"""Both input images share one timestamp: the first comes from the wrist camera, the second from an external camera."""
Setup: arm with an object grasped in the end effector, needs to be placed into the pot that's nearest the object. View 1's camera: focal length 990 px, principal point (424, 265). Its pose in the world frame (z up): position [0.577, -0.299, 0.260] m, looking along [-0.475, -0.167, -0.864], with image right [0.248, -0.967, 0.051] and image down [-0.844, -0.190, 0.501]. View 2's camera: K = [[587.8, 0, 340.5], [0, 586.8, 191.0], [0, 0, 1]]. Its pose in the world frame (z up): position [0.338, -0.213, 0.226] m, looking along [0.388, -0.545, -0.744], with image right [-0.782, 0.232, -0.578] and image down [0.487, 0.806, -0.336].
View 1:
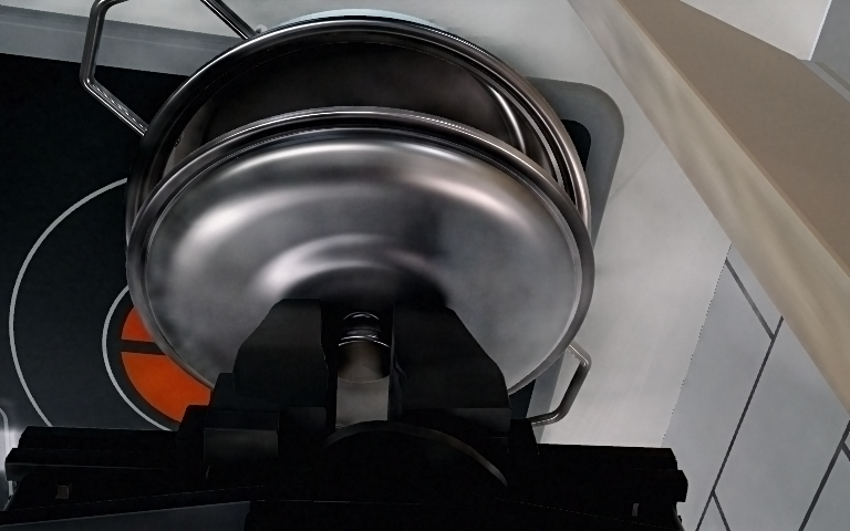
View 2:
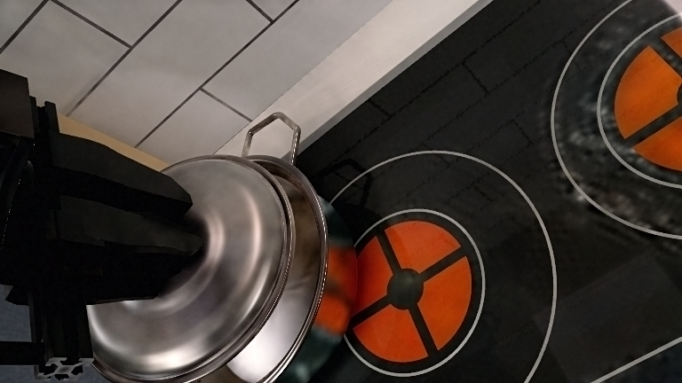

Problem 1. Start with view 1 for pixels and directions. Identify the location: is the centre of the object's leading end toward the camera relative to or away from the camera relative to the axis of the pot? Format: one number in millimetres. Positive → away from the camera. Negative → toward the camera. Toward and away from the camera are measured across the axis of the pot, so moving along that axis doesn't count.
-0.9
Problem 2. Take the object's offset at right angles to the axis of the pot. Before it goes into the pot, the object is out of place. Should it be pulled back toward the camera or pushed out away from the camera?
Pushed out
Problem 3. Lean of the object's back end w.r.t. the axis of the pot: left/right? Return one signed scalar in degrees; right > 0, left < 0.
-1.0
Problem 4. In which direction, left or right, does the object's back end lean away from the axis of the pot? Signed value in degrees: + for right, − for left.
-1.0
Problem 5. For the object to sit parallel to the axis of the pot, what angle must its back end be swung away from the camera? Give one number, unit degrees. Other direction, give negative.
-15.9
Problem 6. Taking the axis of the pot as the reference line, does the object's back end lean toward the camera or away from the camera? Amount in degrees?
15.9° away
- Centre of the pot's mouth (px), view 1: (360, 247)
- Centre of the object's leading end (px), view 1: (363, 290)
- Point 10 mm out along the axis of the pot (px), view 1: (360, 270)
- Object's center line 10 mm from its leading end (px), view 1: (362, 329)
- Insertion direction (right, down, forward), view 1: [-0.05, -0.50, 0.86]
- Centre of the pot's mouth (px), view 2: (222, 274)
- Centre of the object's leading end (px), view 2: (181, 262)
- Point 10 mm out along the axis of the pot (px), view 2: (202, 268)
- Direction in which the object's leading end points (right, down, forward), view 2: [0.35, 0.49, 0.80]
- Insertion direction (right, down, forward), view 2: [0.58, 0.34, 0.74]
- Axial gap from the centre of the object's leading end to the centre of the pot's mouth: 19.2 mm
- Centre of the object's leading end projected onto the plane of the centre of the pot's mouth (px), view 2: (220, 274)
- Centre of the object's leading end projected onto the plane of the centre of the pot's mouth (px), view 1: (363, 243)
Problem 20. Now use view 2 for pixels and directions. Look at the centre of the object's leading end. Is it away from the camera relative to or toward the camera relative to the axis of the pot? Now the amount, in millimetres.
1.1 mm away
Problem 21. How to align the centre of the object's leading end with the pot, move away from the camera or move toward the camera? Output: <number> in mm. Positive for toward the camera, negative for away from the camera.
1.1
